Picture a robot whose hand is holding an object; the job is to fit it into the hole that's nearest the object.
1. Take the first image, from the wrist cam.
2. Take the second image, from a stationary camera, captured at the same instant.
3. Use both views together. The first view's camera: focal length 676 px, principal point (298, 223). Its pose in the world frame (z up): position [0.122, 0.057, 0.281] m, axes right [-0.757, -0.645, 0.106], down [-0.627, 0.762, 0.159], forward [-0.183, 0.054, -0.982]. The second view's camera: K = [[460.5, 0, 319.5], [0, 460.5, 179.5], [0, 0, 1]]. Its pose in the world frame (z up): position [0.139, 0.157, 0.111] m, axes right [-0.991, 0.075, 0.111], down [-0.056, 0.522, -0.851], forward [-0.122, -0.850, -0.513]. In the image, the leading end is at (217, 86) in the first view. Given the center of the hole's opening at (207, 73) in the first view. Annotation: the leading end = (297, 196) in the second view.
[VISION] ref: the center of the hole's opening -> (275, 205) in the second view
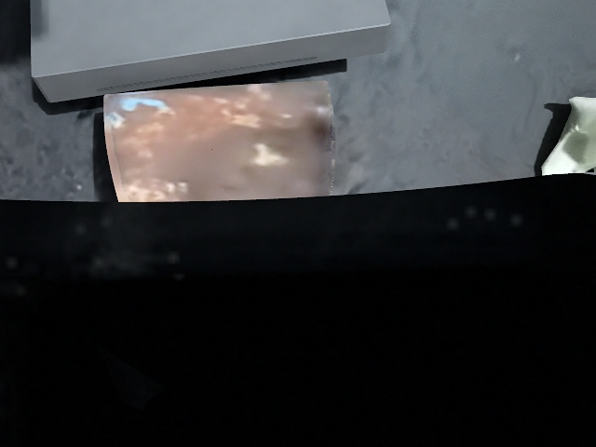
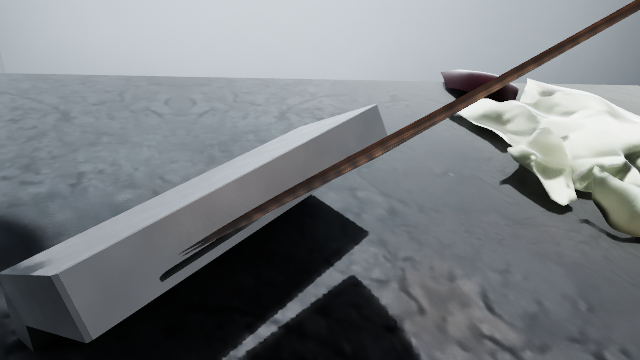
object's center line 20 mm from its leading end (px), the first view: (219, 127)
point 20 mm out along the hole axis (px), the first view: (214, 122)
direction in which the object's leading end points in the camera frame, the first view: [-0.11, -0.79, 0.60]
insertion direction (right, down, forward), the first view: [-0.16, -0.91, 0.39]
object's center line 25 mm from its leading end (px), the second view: (355, 164)
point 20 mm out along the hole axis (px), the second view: (328, 197)
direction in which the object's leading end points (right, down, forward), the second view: [-0.58, 0.33, 0.74]
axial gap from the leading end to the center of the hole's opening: 0.64 cm
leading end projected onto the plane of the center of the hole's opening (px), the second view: (281, 199)
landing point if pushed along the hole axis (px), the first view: (215, 71)
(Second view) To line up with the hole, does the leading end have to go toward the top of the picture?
no
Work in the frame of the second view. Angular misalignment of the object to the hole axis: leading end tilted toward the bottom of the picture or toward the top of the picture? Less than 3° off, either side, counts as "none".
down
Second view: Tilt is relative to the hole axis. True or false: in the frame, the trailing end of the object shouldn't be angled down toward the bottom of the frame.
False
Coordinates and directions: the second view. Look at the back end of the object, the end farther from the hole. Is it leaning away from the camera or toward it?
Toward it
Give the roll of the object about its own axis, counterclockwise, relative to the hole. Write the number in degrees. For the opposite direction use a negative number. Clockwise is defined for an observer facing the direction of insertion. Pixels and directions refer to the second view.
-5
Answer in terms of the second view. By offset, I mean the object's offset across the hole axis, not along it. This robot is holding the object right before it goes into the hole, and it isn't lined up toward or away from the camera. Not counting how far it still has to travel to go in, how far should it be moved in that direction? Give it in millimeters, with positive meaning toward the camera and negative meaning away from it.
+2.5 mm
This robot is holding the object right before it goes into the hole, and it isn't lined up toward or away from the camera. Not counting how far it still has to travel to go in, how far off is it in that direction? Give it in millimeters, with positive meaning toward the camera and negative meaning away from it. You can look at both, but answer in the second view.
-2.5 mm
